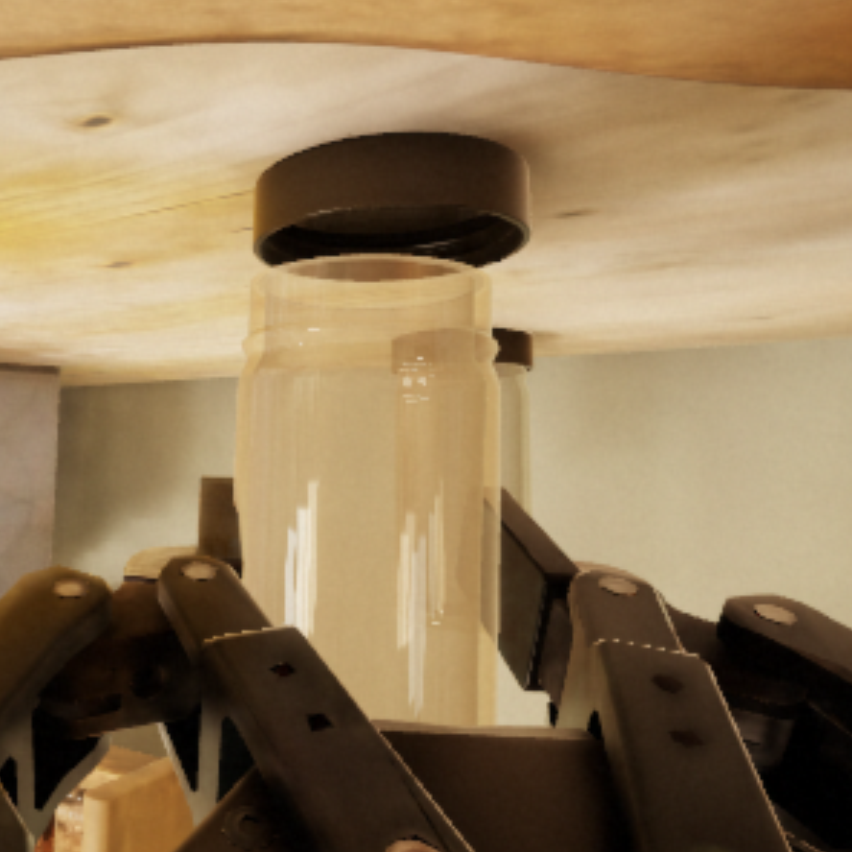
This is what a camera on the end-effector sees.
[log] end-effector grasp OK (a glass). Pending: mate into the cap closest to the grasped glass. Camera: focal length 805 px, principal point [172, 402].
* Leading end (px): [367, 286]
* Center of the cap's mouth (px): [386, 249]
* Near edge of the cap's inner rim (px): [387, 206]
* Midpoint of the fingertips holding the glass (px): [343, 521]
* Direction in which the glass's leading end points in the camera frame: [0.05, -0.99, 0.09]
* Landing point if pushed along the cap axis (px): [367, 256]
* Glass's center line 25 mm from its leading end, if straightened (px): [367, 417]
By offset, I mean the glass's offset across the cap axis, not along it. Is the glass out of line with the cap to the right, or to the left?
left
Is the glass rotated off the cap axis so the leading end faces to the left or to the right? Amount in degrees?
Right, 1.4 deg
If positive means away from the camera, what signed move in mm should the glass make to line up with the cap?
-4.4 mm
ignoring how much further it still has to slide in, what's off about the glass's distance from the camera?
it's too far
